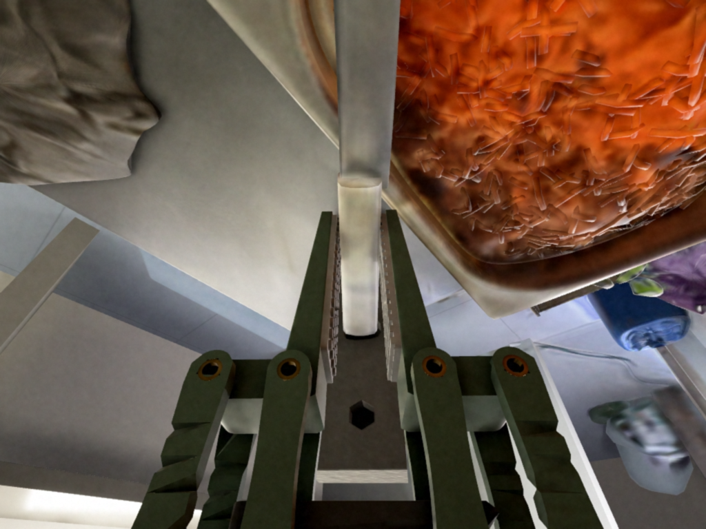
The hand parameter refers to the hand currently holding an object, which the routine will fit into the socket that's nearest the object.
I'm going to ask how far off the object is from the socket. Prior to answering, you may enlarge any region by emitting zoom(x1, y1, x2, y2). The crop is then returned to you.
zoom(300, 240, 440, 380)
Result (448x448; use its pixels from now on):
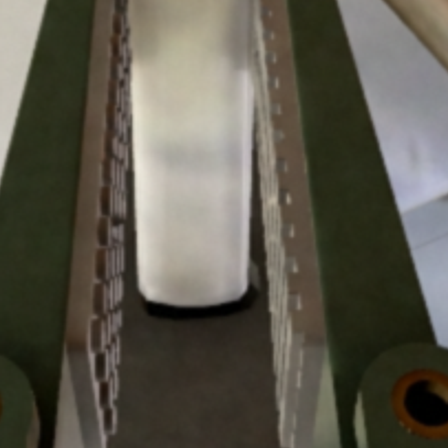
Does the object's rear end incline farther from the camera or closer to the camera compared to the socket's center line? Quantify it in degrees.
5.6° closer
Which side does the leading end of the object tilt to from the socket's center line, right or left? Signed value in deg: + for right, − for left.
-5.9
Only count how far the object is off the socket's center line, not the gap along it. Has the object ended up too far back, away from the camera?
No
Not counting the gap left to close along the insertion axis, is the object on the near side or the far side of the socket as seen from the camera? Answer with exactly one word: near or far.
near
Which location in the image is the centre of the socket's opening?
(198, 285)
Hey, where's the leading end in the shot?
(193, 289)
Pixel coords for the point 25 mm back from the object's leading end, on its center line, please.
(192, 225)
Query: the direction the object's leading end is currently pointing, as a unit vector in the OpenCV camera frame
[0.02, 0.64, 0.77]
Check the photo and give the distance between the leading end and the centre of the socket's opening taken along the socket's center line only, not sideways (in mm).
10.7
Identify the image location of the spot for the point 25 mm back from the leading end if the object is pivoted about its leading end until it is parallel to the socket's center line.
(176, 217)
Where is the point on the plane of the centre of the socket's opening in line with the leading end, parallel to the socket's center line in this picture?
(199, 317)
